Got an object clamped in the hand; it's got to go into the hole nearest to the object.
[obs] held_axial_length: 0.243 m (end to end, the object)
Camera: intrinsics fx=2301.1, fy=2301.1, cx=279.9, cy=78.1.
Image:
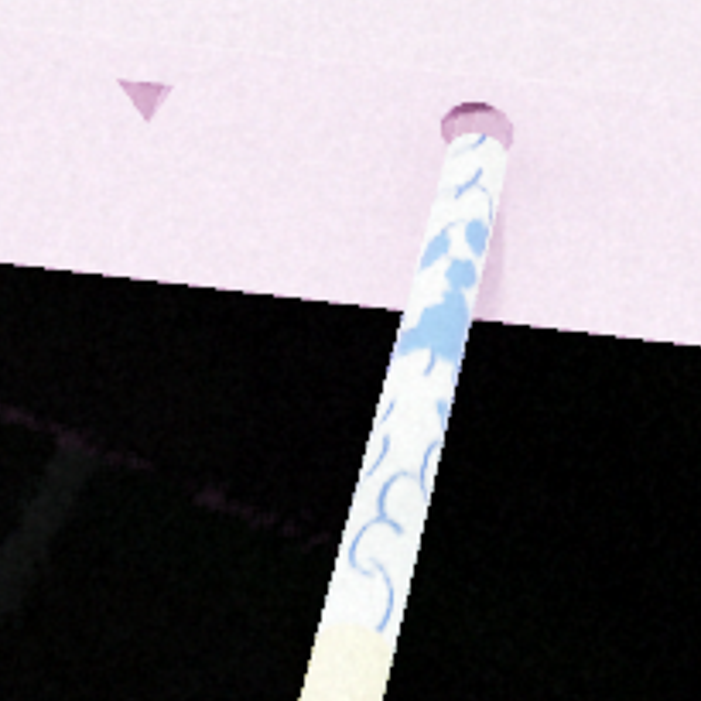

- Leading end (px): (478, 153)
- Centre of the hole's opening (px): (477, 131)
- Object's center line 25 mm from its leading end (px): (443, 292)
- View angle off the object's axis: 39.2°
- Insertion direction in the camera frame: [0.19, -0.59, 0.78]
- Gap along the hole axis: 1 mm
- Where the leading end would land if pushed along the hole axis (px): (479, 146)

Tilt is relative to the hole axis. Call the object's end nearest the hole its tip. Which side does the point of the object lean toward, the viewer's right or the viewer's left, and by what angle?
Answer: The viewer's right, 1.6°

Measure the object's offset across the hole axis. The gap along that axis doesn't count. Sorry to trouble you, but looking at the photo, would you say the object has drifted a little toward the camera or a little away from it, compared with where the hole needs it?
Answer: away

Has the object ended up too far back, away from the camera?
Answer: Yes
